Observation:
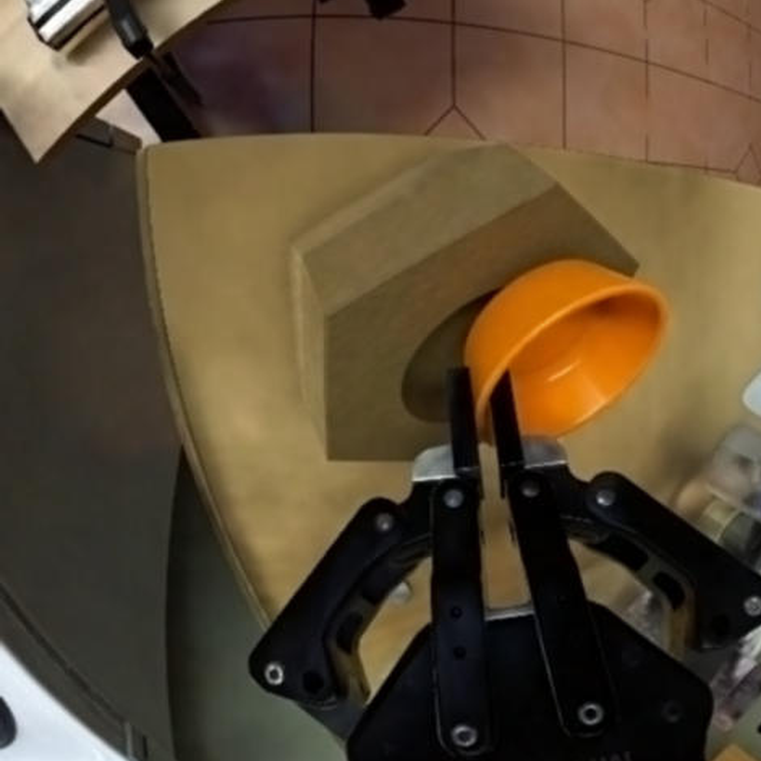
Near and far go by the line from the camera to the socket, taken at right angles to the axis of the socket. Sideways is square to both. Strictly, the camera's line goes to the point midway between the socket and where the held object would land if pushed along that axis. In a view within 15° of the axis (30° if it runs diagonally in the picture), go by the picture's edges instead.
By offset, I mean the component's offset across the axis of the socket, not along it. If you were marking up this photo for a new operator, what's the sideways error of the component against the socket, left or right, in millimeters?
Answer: Right, 22 mm
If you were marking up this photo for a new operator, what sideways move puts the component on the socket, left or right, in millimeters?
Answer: Left, 22 mm
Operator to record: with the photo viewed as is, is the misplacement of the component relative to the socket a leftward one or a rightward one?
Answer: Rightward
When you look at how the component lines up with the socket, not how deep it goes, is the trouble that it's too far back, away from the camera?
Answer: No
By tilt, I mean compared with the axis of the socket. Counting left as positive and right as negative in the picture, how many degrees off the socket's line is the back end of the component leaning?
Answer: 2°
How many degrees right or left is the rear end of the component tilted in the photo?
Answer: 2° left.
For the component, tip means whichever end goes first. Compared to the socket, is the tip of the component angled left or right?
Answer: Right.
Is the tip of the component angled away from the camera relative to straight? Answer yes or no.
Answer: yes
